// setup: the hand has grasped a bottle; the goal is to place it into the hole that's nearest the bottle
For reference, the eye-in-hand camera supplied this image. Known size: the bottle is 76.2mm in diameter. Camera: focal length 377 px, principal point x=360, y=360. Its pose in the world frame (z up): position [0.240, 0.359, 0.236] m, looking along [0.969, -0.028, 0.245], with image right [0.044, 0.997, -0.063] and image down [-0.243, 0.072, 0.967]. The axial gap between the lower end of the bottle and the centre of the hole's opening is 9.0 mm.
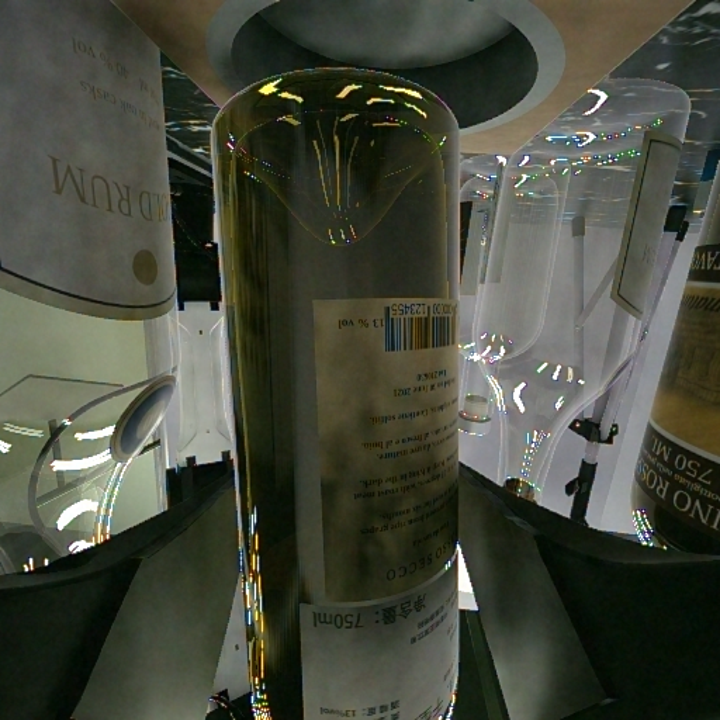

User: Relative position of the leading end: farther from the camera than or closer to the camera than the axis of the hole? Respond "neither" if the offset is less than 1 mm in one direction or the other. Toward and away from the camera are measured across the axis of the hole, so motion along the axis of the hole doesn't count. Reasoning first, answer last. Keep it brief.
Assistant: Leading end at x=336, y=138, hole at x=382, y=88
Gap along the axis ≈ 9.0 mm
Pushed straight in, it lands at x=338, y=106
Its miss has a component of 21.5 px farther from the camera
Scale that way ≈ 1.45 px/mm
Offset = 21.5 / 1.45 = 14.8 mm
Final answer: farther
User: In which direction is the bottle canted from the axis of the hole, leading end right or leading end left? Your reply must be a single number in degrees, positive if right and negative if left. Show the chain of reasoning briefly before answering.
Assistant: Leading end at x=336, y=138
50 mm back along its center line: x=342, y=296
If it were straight, that would be at x=330, y=295
The difference has a component of 13.0 px right
At about 2.92 px/mm, that's 13.0 / 2.92 = 4.5 mm
Its back end leans asin(4.5 / 50) = 5° that way, so its leading end points left
Final answer: -5
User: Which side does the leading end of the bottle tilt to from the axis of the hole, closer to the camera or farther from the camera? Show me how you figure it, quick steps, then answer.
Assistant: If it were straight, the bottle would be seen about 74° from end-on
It's seen about 66° from end-on
Its back end leans 74 - 66 = 8° closer to the camera, so its leading end points farther from the camera
Final answer: farther
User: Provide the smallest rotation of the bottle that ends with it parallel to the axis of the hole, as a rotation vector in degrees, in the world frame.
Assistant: [6, 8, 0]
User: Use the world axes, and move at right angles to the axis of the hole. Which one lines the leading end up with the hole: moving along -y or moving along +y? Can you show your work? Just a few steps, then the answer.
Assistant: Move right ≈ 12.6 mm, along [0.07, 1.00, 0.00]
Move farther from the camera ≈ -14.9 mm, along [1.00, -0.07, 0.00]
y: 12.6 × 1.0 + -14.9 × -0.07 = 13.6 mm
Final answer: +y
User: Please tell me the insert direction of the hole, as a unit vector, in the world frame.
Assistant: [0.00, 0.00, -1.00]
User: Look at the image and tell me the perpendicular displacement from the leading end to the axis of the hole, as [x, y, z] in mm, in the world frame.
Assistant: [-13.9, 13.6, 0.0]
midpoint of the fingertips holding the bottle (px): x=348, y=457
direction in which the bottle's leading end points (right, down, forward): [-0.03, -0.99, -0.11]
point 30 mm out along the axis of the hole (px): x=374, y=203
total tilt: 10°
